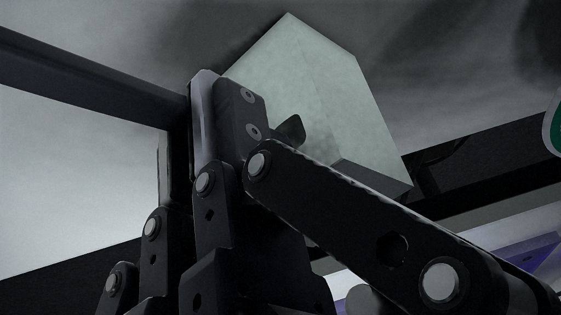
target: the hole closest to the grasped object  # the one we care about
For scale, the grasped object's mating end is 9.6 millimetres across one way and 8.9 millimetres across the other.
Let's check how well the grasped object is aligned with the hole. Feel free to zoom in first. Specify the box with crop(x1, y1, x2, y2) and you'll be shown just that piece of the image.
crop(220, 90, 340, 210)
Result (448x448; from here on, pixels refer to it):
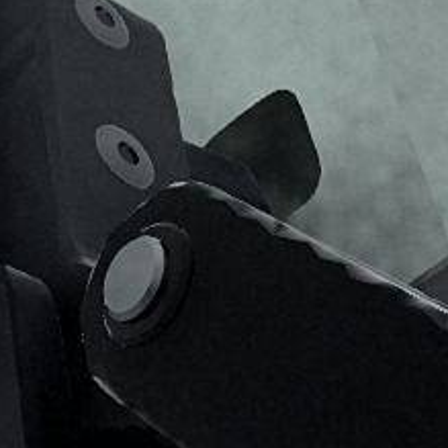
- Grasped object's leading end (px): (232, 219)
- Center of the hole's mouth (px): (256, 169)
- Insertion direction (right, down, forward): [0.68, 0.24, 0.69]
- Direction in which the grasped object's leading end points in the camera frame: [0.69, 0.21, 0.69]
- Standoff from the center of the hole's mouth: 1.2 mm
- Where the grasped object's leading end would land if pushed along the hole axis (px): (241, 222)
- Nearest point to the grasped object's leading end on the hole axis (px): (247, 166)
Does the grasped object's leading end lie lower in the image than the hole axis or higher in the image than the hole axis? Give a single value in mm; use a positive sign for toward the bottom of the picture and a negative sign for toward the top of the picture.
5.1
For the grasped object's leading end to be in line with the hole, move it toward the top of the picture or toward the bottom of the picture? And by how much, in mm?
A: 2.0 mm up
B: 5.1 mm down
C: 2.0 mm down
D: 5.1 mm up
D
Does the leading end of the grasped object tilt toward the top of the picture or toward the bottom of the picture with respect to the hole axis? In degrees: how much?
1° up
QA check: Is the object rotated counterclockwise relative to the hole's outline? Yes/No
Yes
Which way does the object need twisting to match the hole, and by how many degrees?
Clockwise, 9°
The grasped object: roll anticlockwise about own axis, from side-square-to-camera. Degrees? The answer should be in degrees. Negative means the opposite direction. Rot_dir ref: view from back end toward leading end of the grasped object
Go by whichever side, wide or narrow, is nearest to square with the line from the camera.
-34
